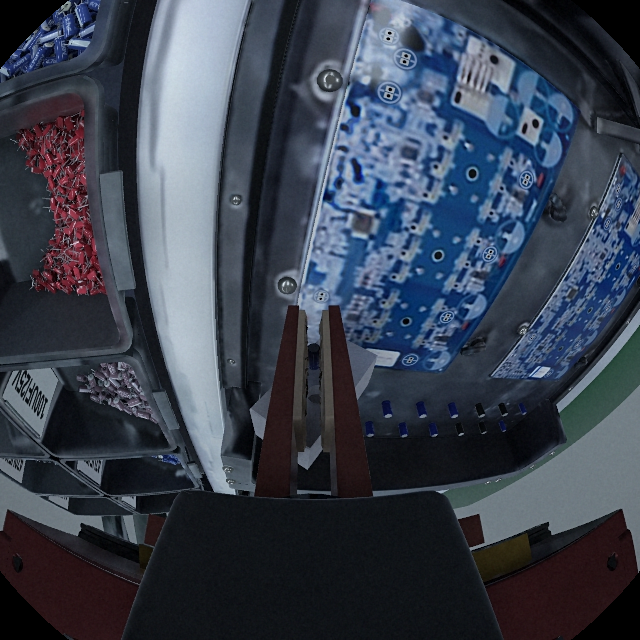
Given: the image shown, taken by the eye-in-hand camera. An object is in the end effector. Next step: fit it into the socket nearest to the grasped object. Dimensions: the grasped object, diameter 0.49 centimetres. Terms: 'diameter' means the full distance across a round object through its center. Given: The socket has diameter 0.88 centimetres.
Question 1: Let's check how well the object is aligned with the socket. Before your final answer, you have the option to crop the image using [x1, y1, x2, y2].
[260, 320, 360, 420]
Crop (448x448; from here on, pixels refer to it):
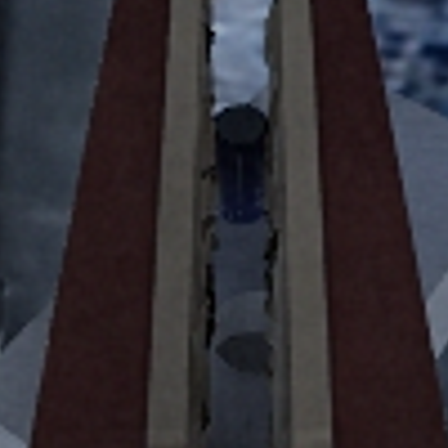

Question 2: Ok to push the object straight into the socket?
Not yet. Tilt the object's rear end 3.8° right and 5.1° away from the camera, pivoting on its leading end. Shift the object 2.7 mm right and 6.0 mm towards the camera. Then push it straight in.
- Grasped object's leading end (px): (242, 205)
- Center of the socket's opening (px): (259, 332)
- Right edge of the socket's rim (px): (310, 337)
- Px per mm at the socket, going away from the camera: 9.4
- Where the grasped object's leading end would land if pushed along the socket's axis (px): (235, 274)
